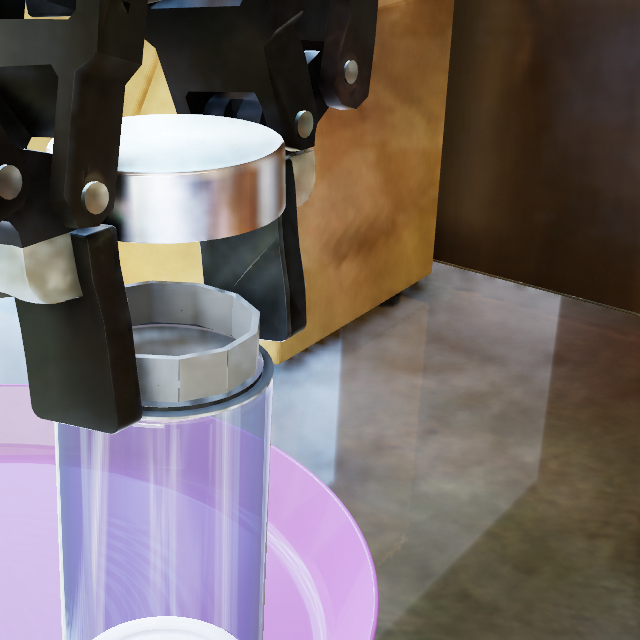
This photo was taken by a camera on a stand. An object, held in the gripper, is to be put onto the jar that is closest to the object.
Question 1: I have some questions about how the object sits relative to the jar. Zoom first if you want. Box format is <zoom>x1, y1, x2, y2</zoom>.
<zoom>0, 110, 340, 450</zoom>
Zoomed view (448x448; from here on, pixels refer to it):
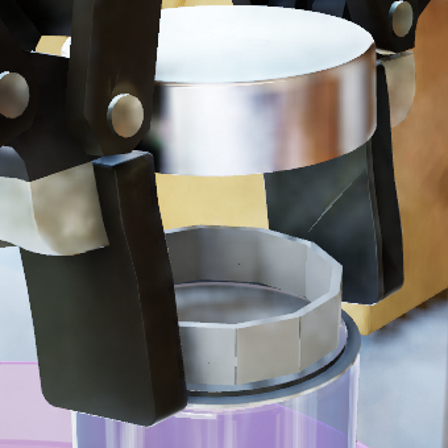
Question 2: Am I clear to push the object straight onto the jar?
No. Swing the object's upper end 2° right and 2° to the near side, pivoting on its leading end. Move the object 0.8 mm left. Then slide it straight on.
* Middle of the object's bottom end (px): (222, 127)
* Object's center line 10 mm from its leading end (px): (220, 58)
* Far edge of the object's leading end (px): (222, 84)
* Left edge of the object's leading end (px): (66, 131)
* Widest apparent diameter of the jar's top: 255 px
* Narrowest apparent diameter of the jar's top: 103 px
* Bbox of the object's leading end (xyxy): [67, 84, 376, 176]
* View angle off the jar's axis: 66°
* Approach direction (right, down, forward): [-0.05, 0.91, 0.41]
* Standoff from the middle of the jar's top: 22.7 mm
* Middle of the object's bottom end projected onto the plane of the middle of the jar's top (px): (222, 273)
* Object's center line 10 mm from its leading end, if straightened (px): (223, 58)
